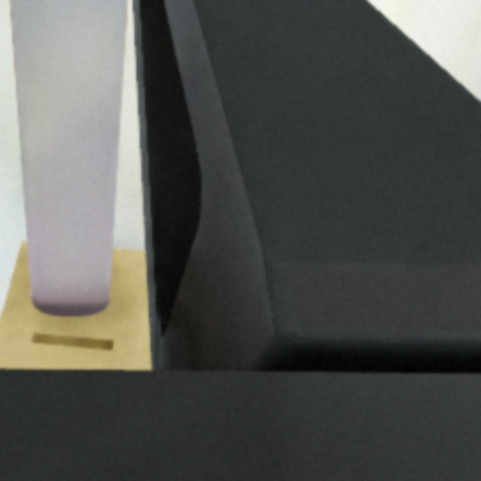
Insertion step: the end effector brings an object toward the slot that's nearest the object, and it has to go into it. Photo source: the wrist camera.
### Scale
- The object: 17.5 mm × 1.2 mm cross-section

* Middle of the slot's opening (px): (72, 341)
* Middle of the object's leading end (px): (70, 314)
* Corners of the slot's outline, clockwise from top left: (32, 332), (113, 340), (112, 350), (30, 342)
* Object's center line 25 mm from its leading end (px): (70, 259)
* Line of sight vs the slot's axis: 34°
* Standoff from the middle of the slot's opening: 1.9 mm
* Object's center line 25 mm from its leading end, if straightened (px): (59, 244)
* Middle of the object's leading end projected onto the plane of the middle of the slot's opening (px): (71, 319)
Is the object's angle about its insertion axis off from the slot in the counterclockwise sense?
Yes.
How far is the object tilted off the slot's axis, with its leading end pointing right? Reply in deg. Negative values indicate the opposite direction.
-4
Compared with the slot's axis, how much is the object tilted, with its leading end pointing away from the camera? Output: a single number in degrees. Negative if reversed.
9
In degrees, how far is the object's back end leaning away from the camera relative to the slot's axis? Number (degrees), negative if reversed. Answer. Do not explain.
-9
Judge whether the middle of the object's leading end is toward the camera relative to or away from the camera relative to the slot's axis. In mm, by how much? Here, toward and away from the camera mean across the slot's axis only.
5.7 mm away
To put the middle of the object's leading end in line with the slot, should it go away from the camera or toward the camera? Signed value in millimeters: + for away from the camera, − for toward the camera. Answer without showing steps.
-5.7
